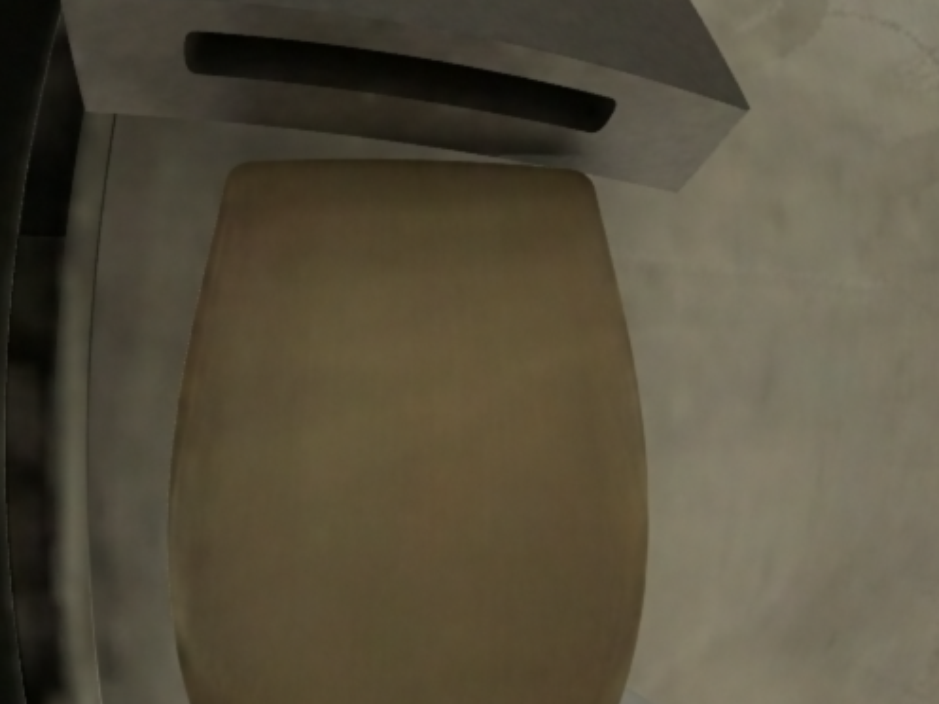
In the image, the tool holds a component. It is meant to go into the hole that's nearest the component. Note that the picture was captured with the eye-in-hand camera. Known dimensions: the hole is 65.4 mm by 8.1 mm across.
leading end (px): (412, 161)
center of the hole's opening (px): (410, 78)
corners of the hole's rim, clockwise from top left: (182, 30), (621, 100), (599, 134), (185, 73)
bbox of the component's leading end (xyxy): [244, 155, 576, 174]
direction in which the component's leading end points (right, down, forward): [0.04, -0.88, 0.47]
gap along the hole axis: 2 mm
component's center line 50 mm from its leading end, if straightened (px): (418, 476)
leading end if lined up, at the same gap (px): (410, 88)
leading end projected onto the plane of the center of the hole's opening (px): (411, 151)
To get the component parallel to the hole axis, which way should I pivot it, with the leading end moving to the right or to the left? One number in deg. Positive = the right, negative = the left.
-0.7
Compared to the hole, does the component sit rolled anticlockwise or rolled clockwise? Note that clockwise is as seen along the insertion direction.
anticlockwise
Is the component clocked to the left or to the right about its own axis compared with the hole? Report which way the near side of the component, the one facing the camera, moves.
left
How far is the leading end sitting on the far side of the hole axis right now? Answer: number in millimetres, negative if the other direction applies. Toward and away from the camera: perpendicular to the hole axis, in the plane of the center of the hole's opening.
16
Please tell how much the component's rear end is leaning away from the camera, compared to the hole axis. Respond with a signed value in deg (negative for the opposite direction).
0.8
